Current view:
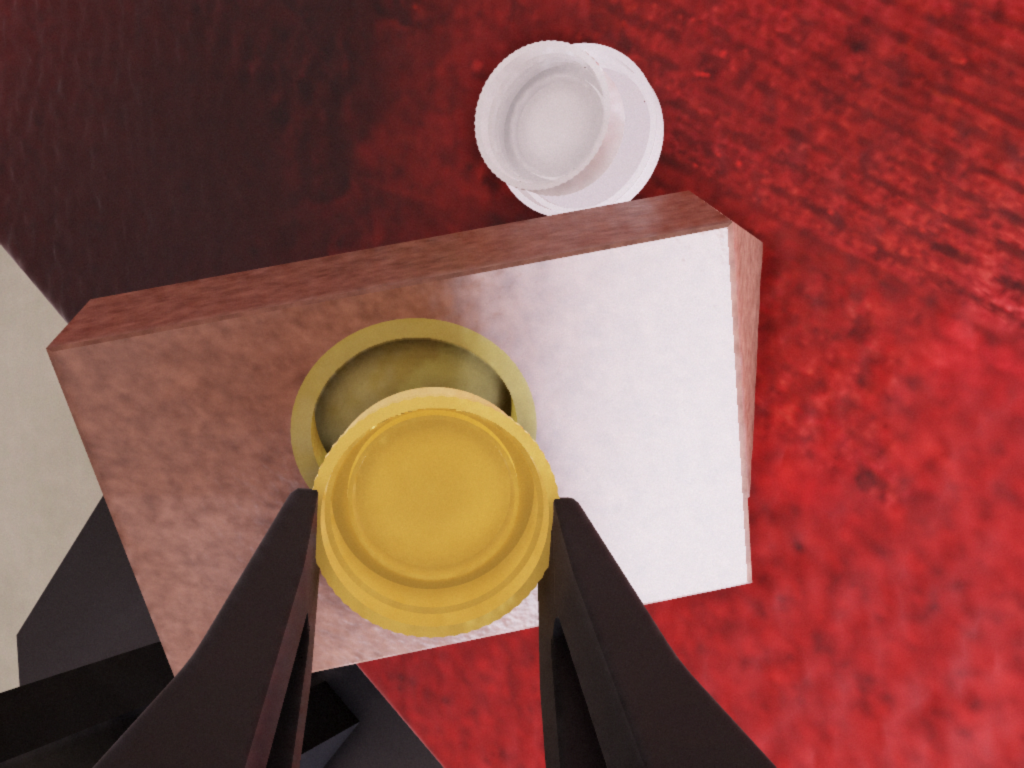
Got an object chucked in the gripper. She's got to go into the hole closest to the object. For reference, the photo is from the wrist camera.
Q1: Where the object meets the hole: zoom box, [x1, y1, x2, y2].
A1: [220, 240, 610, 630]
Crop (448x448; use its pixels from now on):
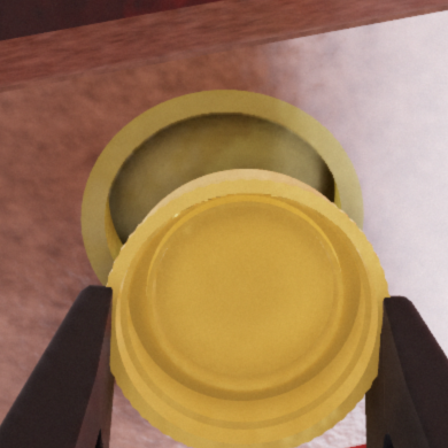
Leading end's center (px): [245, 287]
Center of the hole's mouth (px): [224, 222]
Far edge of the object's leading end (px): [253, 402]
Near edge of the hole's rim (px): [216, 112]
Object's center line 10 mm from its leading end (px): [247, 312]
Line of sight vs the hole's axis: 27°
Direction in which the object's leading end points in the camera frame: [-0.11, -0.17, 0.98]
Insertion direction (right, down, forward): [-0.12, -0.40, 0.91]
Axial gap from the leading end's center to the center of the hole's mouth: 18 mm
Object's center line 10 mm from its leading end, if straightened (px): [249, 331]
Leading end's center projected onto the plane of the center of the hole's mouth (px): [239, 221]
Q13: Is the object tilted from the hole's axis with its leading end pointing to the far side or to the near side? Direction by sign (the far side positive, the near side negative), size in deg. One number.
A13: 14
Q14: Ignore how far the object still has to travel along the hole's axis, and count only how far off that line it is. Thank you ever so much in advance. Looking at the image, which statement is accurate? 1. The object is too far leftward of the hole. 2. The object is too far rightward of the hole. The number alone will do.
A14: 2
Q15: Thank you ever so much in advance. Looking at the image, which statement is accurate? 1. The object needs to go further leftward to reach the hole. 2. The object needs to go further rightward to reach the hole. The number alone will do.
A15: 1
